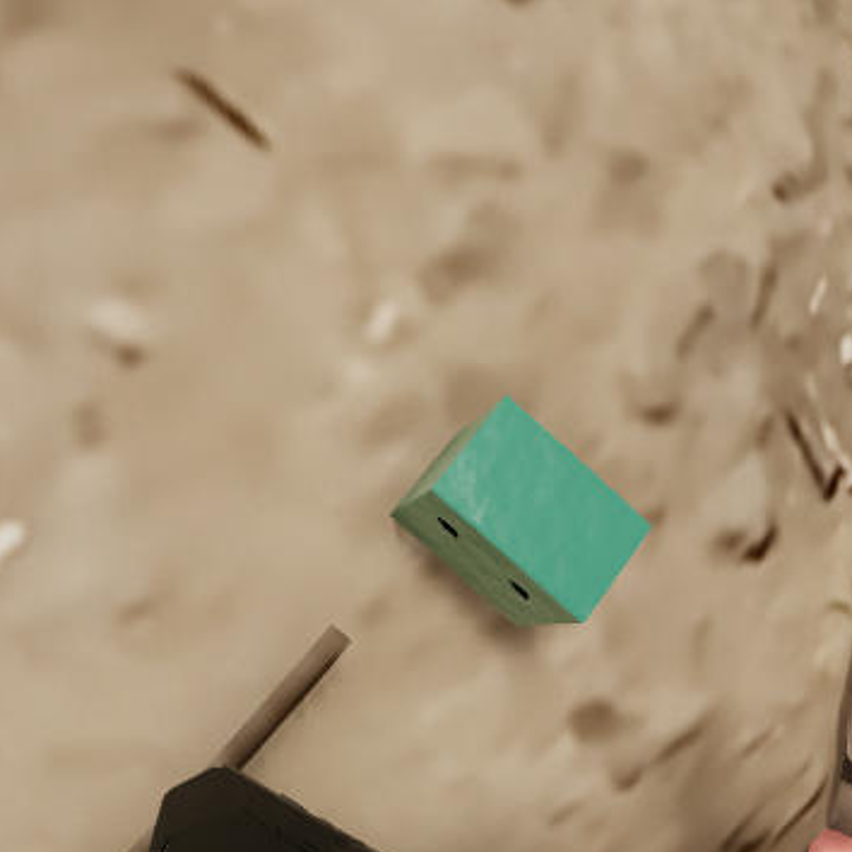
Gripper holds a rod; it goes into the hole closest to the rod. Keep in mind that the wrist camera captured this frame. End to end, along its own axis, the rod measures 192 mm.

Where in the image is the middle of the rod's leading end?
[343, 635]

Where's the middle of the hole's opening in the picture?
[447, 526]

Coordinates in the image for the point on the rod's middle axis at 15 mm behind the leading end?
[279, 709]

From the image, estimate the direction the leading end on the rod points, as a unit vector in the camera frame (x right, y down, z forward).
[0.66, -0.70, 0.25]

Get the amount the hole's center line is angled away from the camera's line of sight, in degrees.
75

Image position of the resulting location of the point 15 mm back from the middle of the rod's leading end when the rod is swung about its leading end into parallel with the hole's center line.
[279, 709]

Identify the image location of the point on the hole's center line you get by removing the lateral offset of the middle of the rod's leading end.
[352, 642]

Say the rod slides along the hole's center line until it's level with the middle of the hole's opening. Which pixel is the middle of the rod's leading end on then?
[439, 520]

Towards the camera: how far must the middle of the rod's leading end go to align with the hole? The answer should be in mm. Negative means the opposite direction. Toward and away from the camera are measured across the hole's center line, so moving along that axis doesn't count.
0.0

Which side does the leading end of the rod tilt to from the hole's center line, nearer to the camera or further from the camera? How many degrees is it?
5° further

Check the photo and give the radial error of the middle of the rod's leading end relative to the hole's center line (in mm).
1.7
